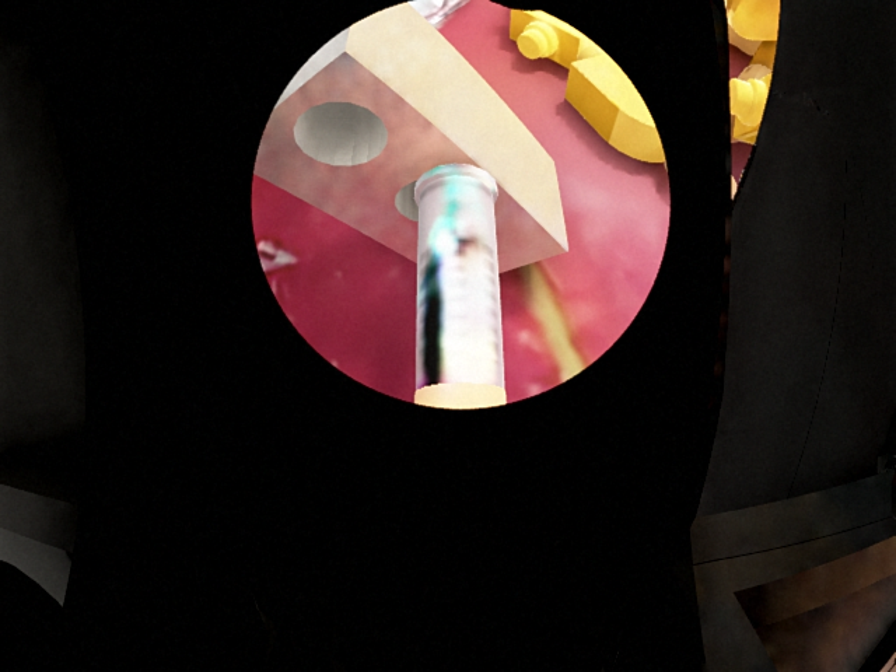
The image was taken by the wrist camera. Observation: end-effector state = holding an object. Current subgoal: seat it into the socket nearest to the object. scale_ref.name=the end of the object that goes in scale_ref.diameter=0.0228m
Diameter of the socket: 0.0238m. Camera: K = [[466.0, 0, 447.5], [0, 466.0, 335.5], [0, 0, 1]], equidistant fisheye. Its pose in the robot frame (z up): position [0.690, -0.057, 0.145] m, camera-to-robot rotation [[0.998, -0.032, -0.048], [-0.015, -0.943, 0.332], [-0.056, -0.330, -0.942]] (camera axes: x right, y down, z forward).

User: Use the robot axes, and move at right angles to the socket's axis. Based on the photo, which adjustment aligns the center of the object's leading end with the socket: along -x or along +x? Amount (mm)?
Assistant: 6.7 mm -x
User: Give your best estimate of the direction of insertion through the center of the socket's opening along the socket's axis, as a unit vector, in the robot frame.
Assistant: [0.00, 1.00, 0.00]
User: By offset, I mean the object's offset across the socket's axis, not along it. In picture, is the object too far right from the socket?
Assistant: Yes
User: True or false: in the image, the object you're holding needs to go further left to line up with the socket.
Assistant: True
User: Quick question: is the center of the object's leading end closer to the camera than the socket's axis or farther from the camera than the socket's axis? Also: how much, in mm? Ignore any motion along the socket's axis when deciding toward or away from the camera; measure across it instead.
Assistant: 10.3 mm closer
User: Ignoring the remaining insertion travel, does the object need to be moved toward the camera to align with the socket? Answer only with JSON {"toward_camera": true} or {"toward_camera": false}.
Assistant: {"toward_camera": false}
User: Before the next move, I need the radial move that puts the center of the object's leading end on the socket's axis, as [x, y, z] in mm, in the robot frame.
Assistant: [-6.7, 0.0, -9.9]
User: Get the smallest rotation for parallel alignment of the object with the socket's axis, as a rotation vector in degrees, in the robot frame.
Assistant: [0, 0, 0]
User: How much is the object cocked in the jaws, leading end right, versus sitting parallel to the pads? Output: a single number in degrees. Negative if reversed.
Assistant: 0
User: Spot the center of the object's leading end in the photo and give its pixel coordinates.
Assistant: [455, 187]
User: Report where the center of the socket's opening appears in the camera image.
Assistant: [434, 202]
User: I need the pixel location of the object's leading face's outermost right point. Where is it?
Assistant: [496, 187]
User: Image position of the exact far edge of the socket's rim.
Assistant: [435, 224]
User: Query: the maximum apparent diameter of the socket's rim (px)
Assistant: 80
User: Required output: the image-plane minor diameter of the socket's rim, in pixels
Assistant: 46
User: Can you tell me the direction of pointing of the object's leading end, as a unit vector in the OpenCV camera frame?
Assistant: [-0.01, -0.94, 0.33]
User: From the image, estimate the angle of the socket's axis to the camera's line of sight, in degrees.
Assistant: 54
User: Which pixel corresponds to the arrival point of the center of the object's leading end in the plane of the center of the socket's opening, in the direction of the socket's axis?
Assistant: [455, 181]
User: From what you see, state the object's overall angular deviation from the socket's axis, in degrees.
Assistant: 0
